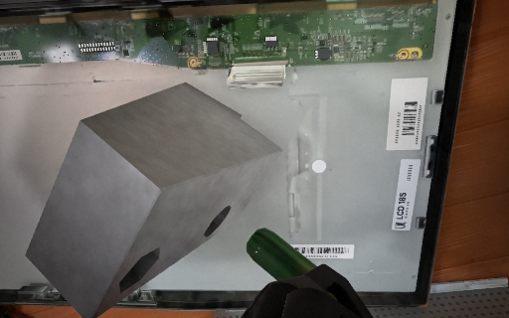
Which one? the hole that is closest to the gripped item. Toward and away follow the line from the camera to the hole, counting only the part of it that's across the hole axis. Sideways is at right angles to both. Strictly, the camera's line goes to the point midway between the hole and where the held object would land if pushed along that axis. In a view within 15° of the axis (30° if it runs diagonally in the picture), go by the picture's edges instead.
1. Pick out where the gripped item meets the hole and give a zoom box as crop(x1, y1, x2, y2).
crop(170, 148, 340, 318)
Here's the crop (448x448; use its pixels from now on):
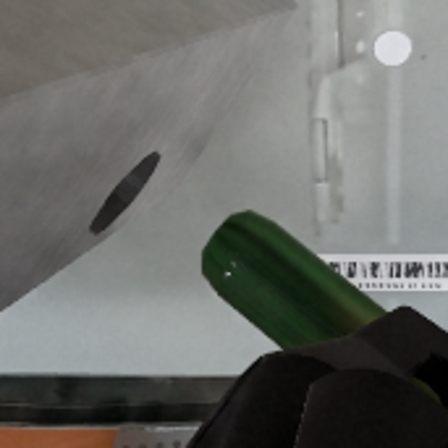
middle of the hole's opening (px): (125, 193)
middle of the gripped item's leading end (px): (214, 231)
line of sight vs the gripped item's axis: 86°
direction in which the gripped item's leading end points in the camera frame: [-0.78, -0.59, 0.21]
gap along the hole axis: 19.0 mm

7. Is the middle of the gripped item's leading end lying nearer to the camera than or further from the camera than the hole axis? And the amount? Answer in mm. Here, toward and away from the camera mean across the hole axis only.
Unclear from this view: somewhere between 9.0 mm nearer and 2.0 mm further. A closer look or another angle would help.

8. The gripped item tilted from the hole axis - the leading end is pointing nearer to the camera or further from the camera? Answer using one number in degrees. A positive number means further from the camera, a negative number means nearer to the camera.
-2
